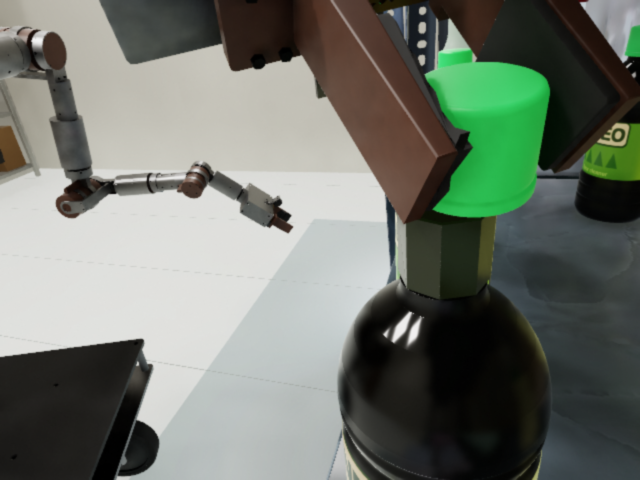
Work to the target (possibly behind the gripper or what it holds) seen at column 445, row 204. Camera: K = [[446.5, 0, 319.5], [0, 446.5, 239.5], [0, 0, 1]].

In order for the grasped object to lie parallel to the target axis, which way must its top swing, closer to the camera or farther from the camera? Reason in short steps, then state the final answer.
If it were straight, the grasped object would be seen about 69° from end-on
It's seen about 58° from end-on
Its top leans 69 - 58 = 11° closer to the camera, so its bottom points farther from the camera
Answer: Farther
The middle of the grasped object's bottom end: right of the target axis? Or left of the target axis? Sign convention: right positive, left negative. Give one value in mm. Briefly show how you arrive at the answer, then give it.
Bottom at x=468, y=181, target at x=445, y=204
Gap along the axis ≈ 5.9 mm
Pushed straight on, it lands at x=467, y=203
Its miss has a component of 21.4 px right
Scale that way ≈ 4.06 px/mm
Offset = 21.4 / 4.06 = 5.3 mm
Answer: 5.3
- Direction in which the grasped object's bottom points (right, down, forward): [0.13, 0.77, 0.63]
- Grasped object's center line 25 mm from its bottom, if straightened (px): x=475, y=76
